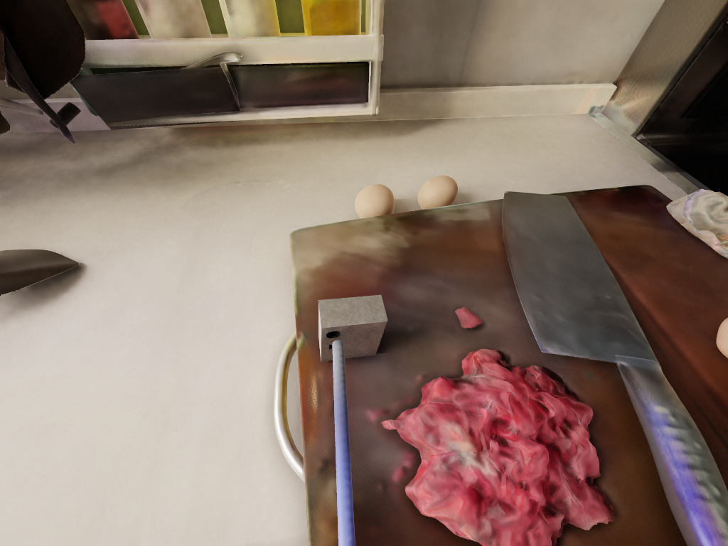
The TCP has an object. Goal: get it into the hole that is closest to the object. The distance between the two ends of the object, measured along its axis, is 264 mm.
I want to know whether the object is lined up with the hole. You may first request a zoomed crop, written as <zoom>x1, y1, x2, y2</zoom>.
<zoom>290, 300, 390, 400</zoom>
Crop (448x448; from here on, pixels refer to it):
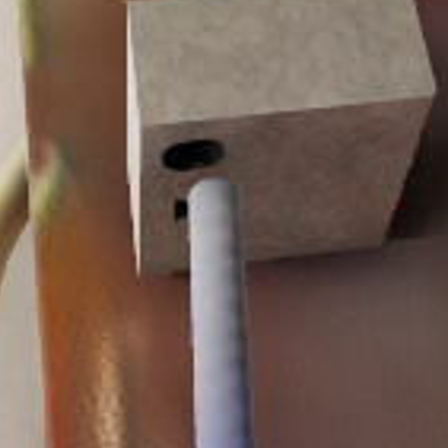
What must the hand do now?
Tilt the object's back end 5 degrees right and 8 degrees to the far side, pivoting on its leading end. Shift the object 2.3 mm left and 1.7 mm to the far side. Then push it straight in.
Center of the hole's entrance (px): (193, 155)
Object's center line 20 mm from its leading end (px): (220, 325)
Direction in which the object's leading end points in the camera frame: [-0.10, -0.69, 0.71]
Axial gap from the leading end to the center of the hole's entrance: 6.3 mm
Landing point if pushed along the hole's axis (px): (208, 147)
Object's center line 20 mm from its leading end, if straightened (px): (233, 332)
